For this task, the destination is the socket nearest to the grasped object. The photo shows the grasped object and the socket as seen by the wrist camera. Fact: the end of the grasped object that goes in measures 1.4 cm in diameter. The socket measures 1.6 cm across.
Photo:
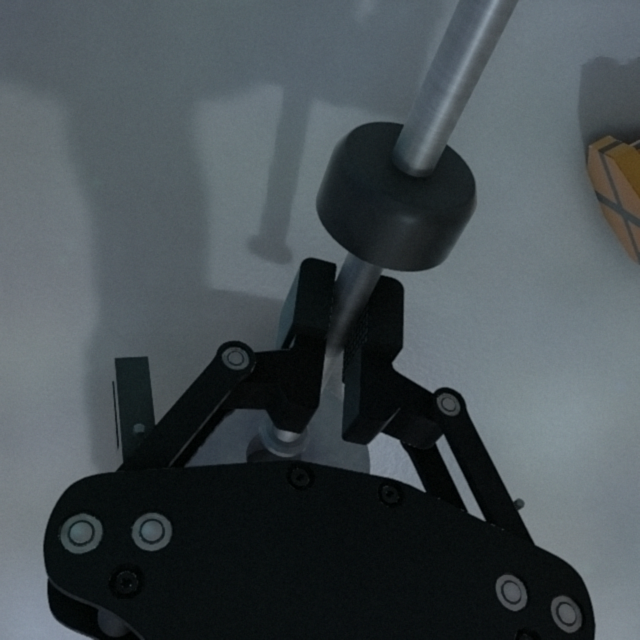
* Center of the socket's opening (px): (273, 455)
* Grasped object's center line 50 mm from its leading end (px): (338, 318)
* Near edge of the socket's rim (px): (264, 480)
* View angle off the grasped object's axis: 35°
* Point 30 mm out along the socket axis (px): (292, 409)
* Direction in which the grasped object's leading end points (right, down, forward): [-0.28, 0.64, 0.71]
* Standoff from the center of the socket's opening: 12 mm
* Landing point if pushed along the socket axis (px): (275, 453)

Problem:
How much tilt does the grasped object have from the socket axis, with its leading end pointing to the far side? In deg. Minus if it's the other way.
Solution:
-9

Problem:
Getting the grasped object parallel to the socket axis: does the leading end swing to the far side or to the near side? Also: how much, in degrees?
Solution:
Far side, 9°

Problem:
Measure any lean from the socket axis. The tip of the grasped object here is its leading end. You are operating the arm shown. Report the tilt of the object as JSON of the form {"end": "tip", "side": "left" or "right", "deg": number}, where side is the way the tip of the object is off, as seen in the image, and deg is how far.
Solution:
{"end": "tip", "side": "left", "deg": 2}

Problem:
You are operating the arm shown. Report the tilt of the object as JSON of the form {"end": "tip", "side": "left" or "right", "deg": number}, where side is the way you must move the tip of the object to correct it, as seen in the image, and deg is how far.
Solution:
{"end": "tip", "side": "right", "deg": 2}
